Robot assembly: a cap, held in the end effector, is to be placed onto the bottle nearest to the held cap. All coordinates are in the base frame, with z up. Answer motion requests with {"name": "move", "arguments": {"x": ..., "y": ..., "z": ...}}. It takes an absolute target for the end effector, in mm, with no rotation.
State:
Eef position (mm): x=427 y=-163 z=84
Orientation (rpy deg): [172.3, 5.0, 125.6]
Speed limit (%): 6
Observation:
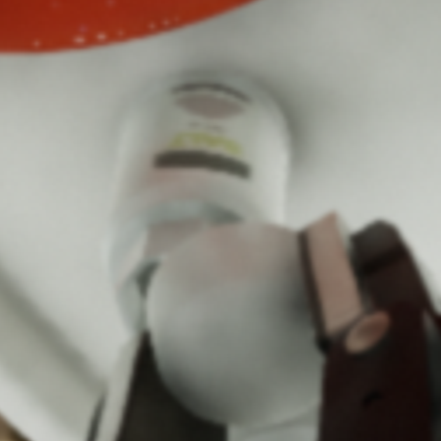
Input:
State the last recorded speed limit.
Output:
6%
